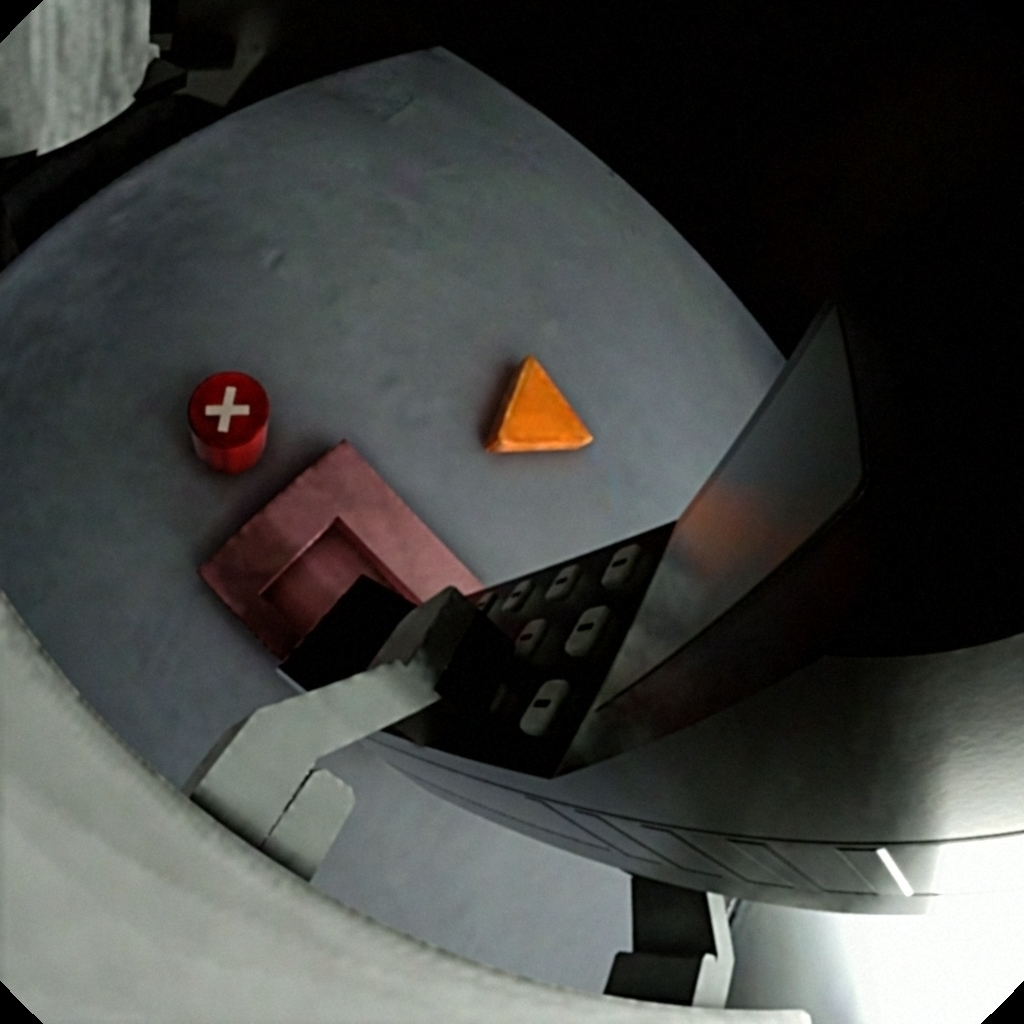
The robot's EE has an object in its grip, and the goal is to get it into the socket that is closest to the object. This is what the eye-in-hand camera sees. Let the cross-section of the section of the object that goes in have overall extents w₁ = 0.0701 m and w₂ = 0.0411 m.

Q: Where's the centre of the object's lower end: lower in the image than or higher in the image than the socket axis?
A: lower
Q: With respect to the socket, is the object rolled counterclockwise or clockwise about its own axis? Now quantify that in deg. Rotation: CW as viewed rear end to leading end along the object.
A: 0.9° counterclockwise
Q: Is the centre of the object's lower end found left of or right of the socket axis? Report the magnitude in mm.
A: 6 mm right
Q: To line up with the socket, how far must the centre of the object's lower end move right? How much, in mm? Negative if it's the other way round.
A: -6
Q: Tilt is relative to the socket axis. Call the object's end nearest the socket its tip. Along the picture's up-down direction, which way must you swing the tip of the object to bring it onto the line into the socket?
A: Upward
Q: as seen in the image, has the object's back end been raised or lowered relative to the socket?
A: it's been raised.
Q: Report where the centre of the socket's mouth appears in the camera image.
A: [366, 622]
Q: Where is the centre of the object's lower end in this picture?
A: [387, 692]
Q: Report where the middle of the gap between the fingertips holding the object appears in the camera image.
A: [589, 727]
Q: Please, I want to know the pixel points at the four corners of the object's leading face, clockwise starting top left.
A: [351, 584], [486, 706], [427, 792], [275, 670]
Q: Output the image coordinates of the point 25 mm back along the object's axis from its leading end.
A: [413, 695]
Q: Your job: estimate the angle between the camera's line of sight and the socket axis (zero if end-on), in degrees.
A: 13.1
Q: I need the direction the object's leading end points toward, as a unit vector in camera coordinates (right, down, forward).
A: [-0.54, 0.31, 0.78]
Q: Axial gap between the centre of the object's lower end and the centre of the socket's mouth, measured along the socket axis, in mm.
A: Hard to tell when looking along the axis: probably 2 to 21 mm. A look from the side would settle it.
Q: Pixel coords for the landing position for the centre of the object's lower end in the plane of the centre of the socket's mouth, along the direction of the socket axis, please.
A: [380, 689]
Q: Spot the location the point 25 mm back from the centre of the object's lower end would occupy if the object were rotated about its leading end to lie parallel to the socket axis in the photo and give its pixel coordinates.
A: [409, 701]
